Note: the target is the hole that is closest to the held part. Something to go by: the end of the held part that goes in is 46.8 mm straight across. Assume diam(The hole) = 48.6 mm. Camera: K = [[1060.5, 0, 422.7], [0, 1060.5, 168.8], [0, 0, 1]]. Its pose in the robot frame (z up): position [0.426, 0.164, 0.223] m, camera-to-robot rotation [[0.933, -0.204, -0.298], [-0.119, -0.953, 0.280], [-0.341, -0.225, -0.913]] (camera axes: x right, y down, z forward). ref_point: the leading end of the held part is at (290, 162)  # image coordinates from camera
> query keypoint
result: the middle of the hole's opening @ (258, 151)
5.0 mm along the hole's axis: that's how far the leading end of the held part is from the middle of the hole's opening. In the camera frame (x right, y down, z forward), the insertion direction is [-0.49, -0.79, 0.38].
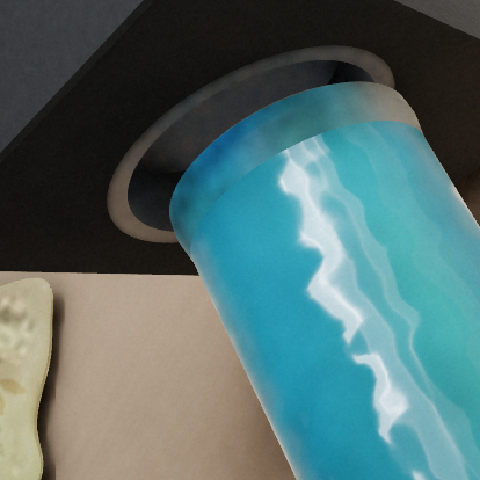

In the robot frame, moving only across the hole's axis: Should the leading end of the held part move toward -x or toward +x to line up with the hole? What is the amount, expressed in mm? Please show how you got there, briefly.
Move to the right ≈ -4.0 mm, along [0.87, 0.39, -0.29]
Move away from the viewer ≈ 0.0 mm, along [-0.27, -0.12, -0.96]
x: -4.0 × 0.87 + 0.0 × -0.27 = -3.5 mm
So: 3.5 mm -x
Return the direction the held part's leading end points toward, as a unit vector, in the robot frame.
[-0.40, 0.91, -0.03]
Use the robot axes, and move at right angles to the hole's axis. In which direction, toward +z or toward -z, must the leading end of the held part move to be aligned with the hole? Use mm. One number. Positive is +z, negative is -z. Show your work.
Move to the right ≈ -4.0 mm, along [0.87, 0.39, -0.29]
Move away from the viewer ≈ 0.0 mm, along [-0.27, -0.12, -0.96]
z: -4.0 × -0.29 + 0.0 × -0.96 = 1.2 mm
So: 1.2
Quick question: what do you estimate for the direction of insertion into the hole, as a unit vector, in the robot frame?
[-0.41, 0.91, 0.00]
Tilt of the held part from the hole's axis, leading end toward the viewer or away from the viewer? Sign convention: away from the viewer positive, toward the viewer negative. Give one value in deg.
1
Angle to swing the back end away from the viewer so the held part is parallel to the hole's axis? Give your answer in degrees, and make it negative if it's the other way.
1
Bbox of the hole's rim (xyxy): [128, 60, 377, 231]
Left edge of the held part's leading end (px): (173, 224)
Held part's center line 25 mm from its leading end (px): (353, 278)
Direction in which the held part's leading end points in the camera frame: [-0.48, -0.78, 0.40]
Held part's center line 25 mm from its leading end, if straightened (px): (356, 278)
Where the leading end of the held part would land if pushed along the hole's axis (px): (278, 140)
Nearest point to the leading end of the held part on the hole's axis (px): (270, 173)
